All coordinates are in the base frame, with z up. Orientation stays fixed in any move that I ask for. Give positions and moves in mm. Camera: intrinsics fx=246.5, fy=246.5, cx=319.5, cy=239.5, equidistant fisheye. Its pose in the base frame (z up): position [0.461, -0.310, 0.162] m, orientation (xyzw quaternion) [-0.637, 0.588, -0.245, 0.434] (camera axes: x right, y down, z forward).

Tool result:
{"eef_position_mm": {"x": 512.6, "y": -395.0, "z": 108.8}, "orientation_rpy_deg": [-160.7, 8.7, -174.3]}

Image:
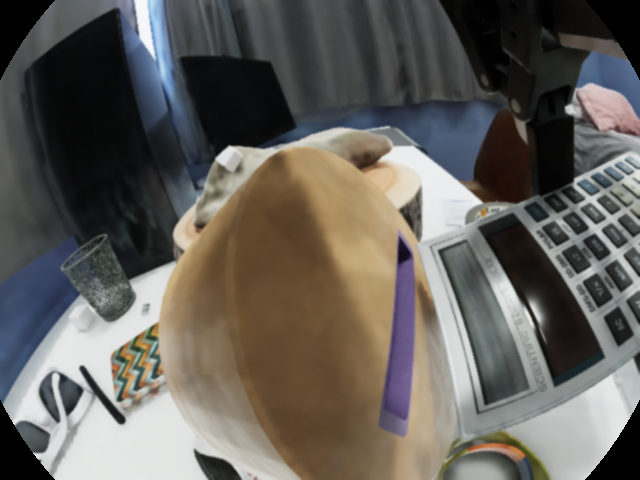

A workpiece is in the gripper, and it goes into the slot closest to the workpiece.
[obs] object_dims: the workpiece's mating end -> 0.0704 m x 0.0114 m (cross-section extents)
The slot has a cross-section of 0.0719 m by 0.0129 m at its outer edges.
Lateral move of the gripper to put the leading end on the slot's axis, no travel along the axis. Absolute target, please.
{"x": 520.0, "y": -391.9, "z": 115.3}
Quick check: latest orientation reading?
[-160.7, 8.7, -174.3]
